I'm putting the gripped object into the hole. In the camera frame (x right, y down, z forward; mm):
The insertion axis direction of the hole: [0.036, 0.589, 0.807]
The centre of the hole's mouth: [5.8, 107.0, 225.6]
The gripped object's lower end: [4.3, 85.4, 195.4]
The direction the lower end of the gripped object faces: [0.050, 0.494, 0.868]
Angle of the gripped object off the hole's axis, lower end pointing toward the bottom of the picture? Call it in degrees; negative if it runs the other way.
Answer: -6

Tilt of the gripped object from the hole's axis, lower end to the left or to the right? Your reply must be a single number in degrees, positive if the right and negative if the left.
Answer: +1

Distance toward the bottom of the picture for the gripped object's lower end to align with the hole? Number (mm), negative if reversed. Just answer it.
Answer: 0
